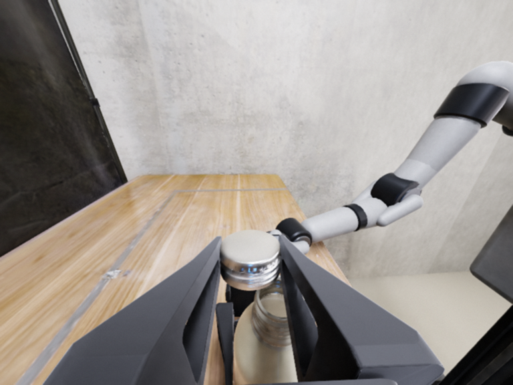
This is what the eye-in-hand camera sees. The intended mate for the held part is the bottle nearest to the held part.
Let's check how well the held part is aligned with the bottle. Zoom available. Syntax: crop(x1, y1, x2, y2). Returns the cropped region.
crop(160, 205, 340, 385)
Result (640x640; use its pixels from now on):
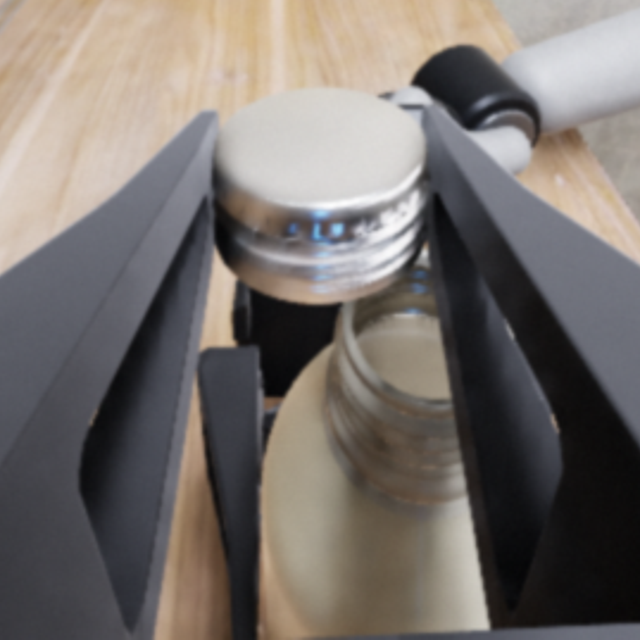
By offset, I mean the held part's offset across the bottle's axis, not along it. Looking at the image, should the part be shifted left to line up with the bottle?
No
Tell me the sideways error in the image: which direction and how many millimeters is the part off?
Left, 20.8 mm
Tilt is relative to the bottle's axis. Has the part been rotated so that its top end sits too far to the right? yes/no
no
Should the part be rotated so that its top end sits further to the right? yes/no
yes
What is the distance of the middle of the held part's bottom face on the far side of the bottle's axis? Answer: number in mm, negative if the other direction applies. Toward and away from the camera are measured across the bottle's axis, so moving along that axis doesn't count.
+0.7
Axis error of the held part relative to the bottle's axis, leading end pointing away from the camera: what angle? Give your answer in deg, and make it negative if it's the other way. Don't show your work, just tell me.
-8
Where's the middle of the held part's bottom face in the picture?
[321, 217]
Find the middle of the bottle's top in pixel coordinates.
[426, 317]
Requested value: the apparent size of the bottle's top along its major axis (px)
182 px
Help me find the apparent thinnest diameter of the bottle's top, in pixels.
156 px
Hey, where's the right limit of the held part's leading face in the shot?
[427, 225]
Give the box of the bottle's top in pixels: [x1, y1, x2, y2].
[341, 246, 514, 409]
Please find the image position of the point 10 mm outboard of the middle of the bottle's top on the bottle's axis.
[430, 281]
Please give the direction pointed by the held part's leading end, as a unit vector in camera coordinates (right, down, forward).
[-0.01, 0.96, 0.27]
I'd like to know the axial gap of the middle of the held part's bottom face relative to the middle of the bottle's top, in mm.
22.4 mm
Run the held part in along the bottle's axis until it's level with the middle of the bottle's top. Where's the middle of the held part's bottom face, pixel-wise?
[319, 302]
